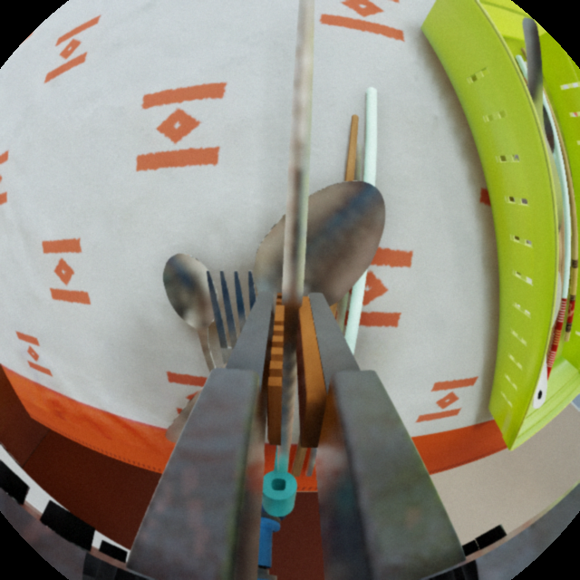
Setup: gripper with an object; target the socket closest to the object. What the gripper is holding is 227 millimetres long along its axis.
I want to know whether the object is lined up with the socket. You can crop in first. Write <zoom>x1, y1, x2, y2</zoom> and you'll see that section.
<zoom>220, 410, 320, 510</zoom>
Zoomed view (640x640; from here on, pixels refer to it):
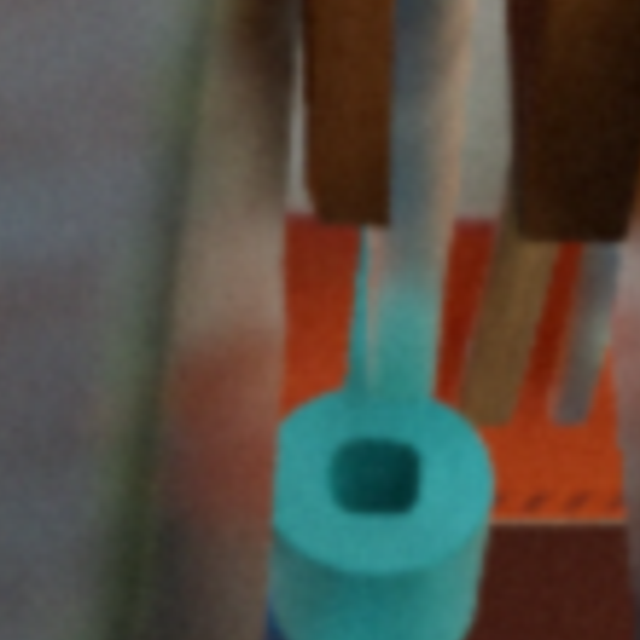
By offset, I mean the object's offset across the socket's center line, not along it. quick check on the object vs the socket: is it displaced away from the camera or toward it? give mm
away from the camera, 6.8 mm
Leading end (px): [401, 378]
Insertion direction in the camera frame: [-0.04, 0.94, 0.35]
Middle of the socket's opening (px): [375, 476]
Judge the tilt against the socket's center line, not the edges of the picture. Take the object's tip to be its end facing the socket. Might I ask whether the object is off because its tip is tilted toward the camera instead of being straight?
No
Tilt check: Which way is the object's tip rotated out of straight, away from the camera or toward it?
The tip is rotated 5° away from the camera.
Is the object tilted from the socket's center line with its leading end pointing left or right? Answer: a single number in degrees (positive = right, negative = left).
0
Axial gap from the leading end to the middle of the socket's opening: 5.4 mm
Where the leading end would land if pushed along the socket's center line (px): [399, 407]
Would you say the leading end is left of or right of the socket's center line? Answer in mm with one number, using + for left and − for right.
-1.7
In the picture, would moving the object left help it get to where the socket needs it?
Yes
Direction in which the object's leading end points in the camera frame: [-0.05, 0.90, 0.42]
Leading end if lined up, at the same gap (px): [376, 449]
